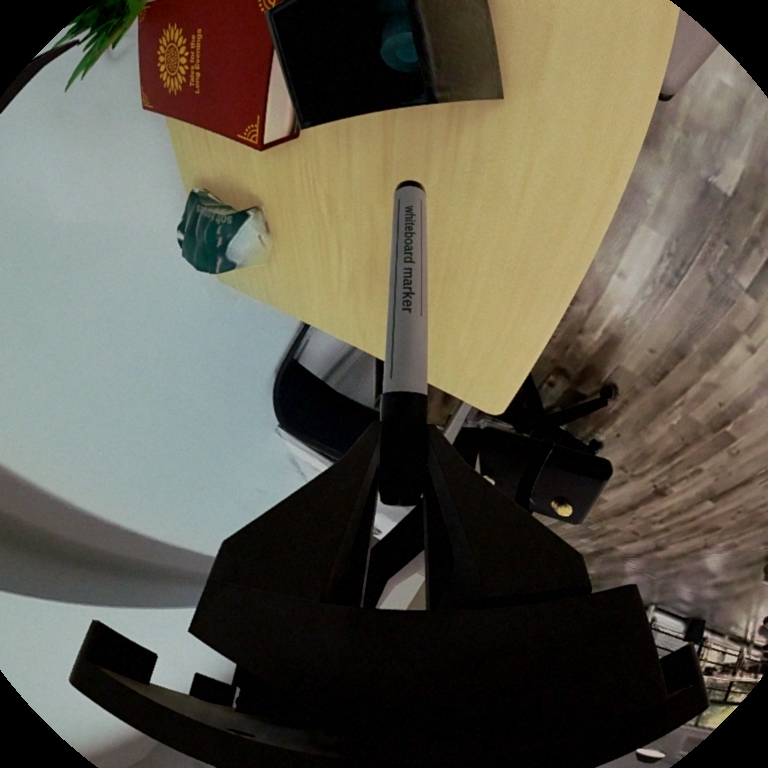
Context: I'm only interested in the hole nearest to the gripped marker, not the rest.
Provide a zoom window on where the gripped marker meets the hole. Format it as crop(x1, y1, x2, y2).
crop(150, 0, 540, 390)
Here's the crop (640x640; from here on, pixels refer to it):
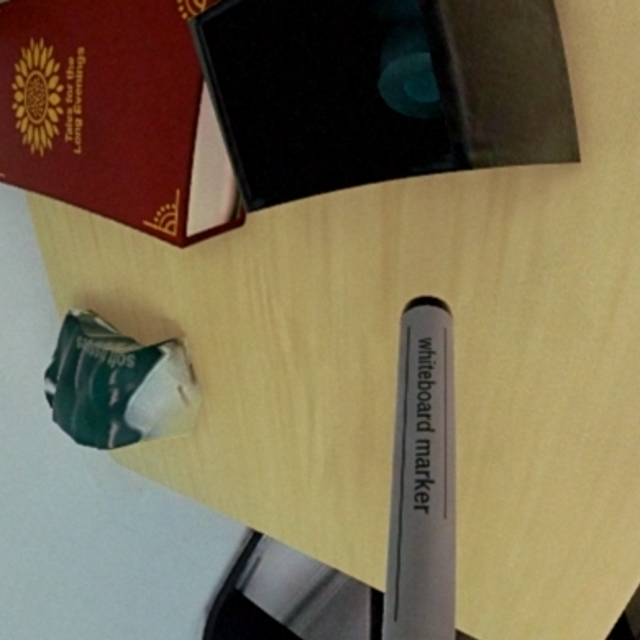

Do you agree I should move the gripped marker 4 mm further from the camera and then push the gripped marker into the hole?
Not yet. That move goes the wrong way. Tilt the gripped marker's back end 14 degrees further from the camera, pivoting on its leading end. Shift the gripped marker 4 mm nearer to the camera. Then push it straight in.
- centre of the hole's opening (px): (425,87)
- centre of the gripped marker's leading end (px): (427,310)
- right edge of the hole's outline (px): (447,87)
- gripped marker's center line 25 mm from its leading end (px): (426,369)
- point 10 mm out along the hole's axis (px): (426,99)
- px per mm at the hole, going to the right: 2.5
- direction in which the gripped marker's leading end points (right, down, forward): [0.05, -0.97, 0.23]
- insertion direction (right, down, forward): [0.03, -1.00, -0.01]
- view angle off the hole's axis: 33 degrees
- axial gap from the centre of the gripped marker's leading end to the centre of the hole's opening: 122 mm
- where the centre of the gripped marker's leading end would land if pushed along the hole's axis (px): (426,93)
